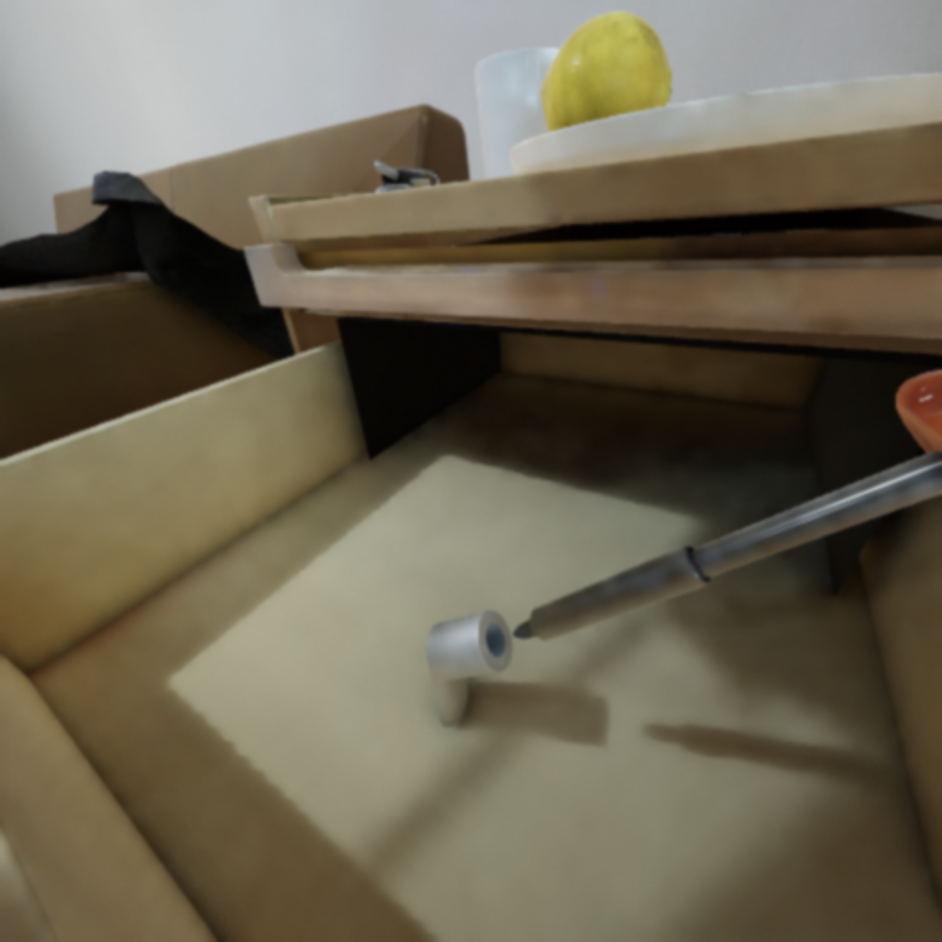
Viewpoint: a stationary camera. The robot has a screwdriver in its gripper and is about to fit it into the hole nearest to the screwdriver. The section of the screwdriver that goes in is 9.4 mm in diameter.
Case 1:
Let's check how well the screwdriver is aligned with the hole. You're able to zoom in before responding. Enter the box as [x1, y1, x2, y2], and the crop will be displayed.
[460, 530, 650, 720]
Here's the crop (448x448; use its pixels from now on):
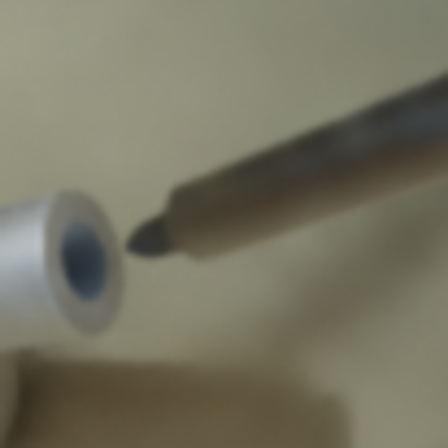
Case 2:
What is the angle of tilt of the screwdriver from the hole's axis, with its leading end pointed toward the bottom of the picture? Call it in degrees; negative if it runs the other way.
6.5
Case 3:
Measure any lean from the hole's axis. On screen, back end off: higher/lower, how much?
Higher, 6.5°
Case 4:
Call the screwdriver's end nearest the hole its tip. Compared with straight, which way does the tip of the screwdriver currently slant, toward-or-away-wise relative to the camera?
Away from the camera
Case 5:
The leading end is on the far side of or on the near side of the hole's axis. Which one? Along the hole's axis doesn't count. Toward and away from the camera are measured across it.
near side
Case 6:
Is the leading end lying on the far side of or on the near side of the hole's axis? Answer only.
near side
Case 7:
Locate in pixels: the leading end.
(127, 248)
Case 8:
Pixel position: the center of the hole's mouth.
(84, 260)
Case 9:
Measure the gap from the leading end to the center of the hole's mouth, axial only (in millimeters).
8 mm
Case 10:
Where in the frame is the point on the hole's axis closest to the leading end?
(134, 250)
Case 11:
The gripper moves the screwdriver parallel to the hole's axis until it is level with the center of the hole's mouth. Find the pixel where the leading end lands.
(77, 258)
